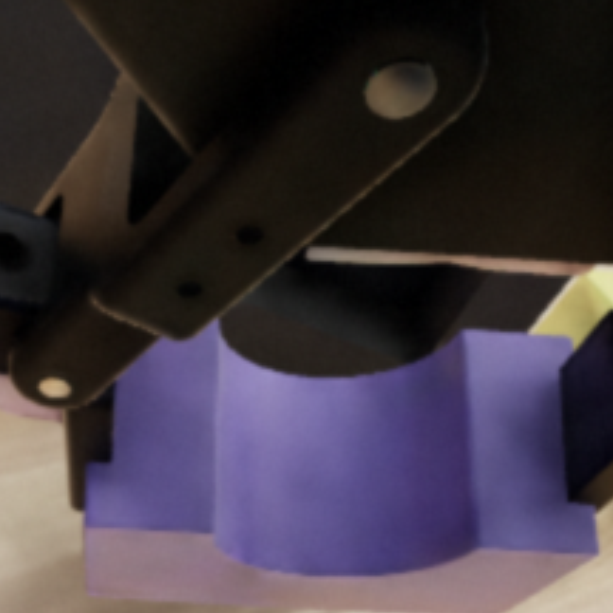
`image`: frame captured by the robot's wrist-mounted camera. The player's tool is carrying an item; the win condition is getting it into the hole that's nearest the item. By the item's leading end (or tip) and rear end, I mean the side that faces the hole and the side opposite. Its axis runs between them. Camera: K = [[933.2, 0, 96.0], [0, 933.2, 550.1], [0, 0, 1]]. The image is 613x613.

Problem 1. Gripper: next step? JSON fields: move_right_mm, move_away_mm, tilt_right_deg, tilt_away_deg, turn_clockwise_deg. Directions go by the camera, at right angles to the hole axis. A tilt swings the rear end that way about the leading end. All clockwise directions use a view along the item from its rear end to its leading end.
{"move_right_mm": 0.3, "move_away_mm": -3.7, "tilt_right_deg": 0, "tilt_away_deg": -25, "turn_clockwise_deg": 15}
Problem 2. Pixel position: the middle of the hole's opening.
[308, 232]
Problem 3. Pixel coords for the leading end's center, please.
[307, 379]
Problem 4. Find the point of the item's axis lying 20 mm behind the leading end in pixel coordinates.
[307, 484]
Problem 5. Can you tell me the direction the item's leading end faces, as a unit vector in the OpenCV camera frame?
[0.07, -0.95, 0.31]
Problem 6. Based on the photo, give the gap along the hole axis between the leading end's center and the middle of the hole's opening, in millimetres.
46.2
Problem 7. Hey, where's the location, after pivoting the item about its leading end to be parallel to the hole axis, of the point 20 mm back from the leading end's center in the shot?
[307, 453]
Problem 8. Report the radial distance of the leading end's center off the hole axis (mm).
3.7
